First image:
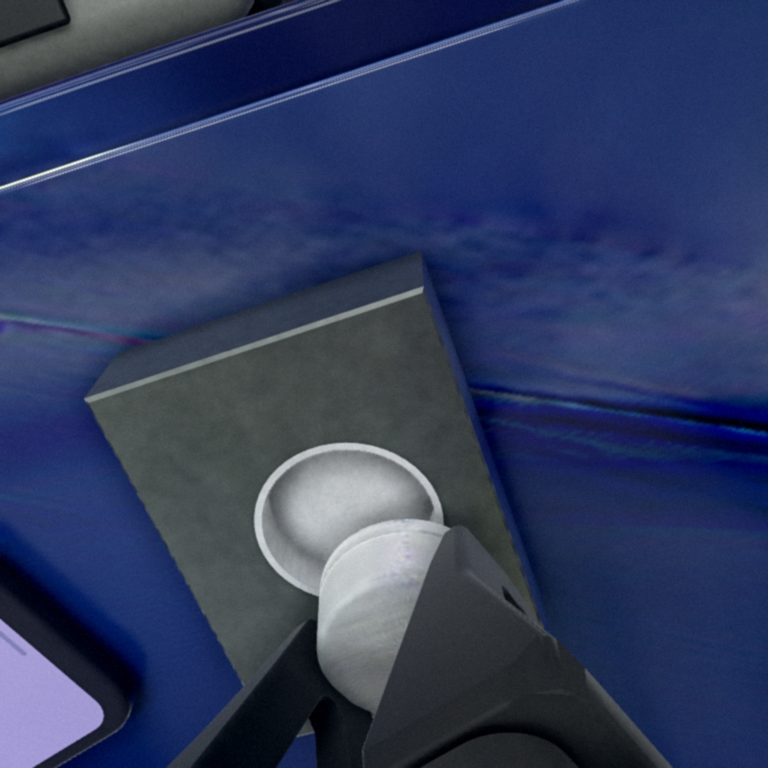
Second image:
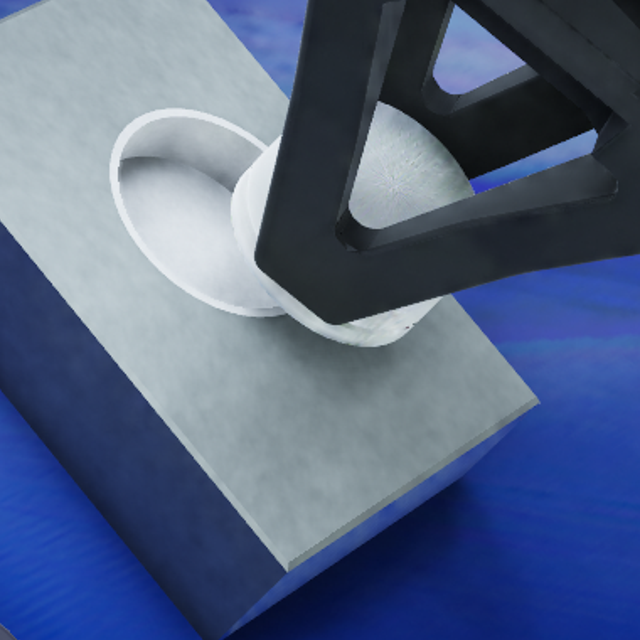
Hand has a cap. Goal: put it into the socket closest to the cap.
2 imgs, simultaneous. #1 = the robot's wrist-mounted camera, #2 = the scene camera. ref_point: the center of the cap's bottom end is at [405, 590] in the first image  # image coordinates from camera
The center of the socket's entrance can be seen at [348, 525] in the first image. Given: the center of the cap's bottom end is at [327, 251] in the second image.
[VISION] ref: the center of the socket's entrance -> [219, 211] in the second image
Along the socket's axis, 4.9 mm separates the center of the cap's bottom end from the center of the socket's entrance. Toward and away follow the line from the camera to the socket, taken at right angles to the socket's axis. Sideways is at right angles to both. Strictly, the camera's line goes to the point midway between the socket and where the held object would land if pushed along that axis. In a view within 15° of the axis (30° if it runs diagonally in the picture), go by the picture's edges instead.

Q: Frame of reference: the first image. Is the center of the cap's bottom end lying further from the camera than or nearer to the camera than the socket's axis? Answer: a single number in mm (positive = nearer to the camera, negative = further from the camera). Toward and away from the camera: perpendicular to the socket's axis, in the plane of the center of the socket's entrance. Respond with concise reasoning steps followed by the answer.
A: The first image: leading end at [405, 590], socket at [348, 525]
The second image: leading end at [327, 251], socket at [219, 211]
Let g be the gap along the axis, d the offset away from the first image's camera, and s the offset to the right in the first image
s ≈ 10.7 mm
In the first image it looks 10.6 mm out along the axis: 0.57 g + 0.82 d - 0.05 s = 10.6
In the second image it looks 5.8 mm out along the axis: 0.76 g - 0.37 d + 0.54 s = 5.8
Solving: g = 5.0 mm, d = 10.1 mm
So: -10.1
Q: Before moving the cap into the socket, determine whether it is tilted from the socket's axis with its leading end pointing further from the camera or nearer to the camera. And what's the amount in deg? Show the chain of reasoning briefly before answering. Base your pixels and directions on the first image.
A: If it were straight, the cap would be seen about 38° from end-on
It's seen about 39° from end-on
Its back end leans 39 - 38 = 1° further from the camera, so its leading end points nearer to the camera
So: 1° nearer
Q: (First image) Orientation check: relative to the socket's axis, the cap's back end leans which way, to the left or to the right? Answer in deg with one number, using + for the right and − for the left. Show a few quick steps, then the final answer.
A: Leading end at [405, 590]
10 mm back along its center line: [407, 628]
If it were straight, that would be at [406, 628]
The difference has a component of 1.8 px to the right
At about 5.87 px/mm, that's 1.8 / 5.87 = 0.3 mm
Its back end leans asin(0.3 / 10) = 2° that way, so its leading end points to the left
So: 2
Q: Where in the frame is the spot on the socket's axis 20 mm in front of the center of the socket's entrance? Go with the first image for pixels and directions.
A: [342, 597]
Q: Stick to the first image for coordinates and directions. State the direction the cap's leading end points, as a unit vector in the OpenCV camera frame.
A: [-0.01, -0.43, 0.90]
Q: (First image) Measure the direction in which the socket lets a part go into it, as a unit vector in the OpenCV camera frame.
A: [0.02, -0.43, 0.90]
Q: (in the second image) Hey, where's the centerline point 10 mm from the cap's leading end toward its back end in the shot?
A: [368, 209]
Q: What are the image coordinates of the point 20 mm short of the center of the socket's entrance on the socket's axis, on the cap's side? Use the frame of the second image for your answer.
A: [296, 126]
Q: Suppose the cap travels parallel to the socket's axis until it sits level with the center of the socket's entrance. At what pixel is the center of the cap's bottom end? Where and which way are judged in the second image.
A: [308, 271]
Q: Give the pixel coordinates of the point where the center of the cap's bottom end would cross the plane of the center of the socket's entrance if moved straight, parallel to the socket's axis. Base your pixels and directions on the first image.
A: [405, 573]
